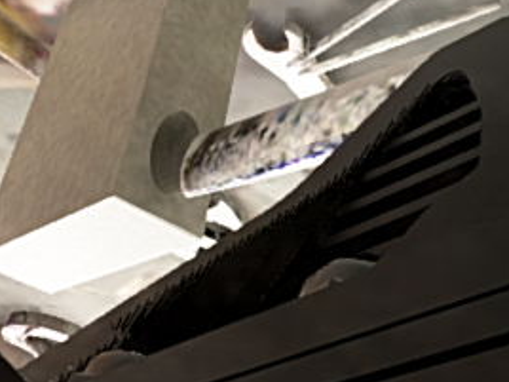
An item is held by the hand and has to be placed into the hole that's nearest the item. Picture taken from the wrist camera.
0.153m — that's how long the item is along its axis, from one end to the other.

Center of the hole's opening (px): (176, 151)
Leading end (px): (194, 165)
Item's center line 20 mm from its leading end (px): (255, 146)
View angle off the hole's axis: 39 degrees
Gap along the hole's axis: 0.1 cm
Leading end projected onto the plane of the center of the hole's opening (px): (190, 167)

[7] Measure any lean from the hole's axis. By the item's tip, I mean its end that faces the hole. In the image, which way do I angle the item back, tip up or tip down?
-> Tip down

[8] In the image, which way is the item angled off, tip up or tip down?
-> Tip up

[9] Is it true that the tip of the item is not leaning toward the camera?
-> Yes

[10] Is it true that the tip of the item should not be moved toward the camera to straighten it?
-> No

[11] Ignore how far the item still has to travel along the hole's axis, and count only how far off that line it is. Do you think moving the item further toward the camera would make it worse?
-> No

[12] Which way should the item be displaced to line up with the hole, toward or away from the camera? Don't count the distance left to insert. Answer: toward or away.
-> toward
